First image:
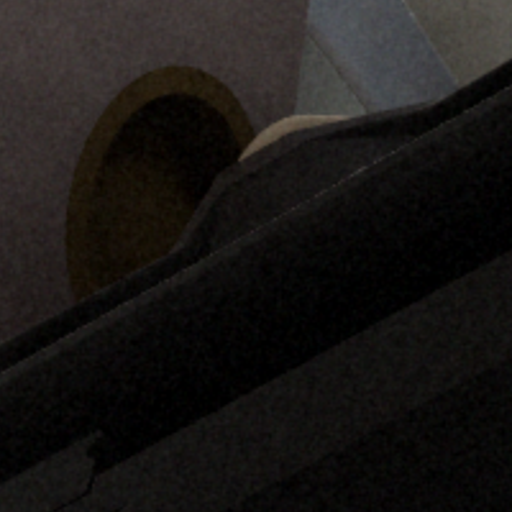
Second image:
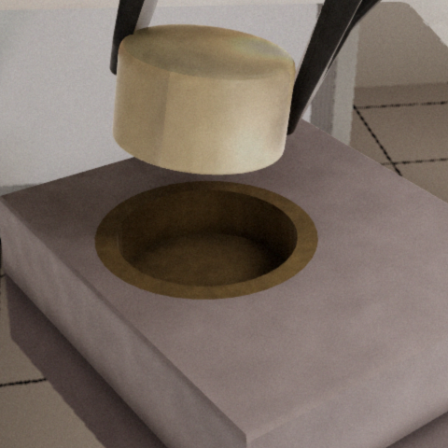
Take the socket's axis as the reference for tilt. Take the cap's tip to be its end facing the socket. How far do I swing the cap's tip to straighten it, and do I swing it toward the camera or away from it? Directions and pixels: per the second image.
4°, away from the camera

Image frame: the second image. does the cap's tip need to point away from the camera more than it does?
yes

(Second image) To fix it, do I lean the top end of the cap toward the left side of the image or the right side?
Left side

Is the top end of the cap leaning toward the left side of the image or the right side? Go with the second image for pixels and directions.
Right side

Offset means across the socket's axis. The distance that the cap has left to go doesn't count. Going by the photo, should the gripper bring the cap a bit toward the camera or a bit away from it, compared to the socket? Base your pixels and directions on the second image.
A bit away from the camera, 1.0 mm.

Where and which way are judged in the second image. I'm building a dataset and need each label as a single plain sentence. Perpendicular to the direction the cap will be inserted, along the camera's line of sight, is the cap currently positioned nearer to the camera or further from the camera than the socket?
It is positioned nearer to the camera.

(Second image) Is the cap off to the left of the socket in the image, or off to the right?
It's off to the left.

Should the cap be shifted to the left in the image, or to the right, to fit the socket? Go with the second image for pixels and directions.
It should be shifted to the right.

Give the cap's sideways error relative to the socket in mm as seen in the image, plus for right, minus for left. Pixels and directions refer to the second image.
-1.6 mm
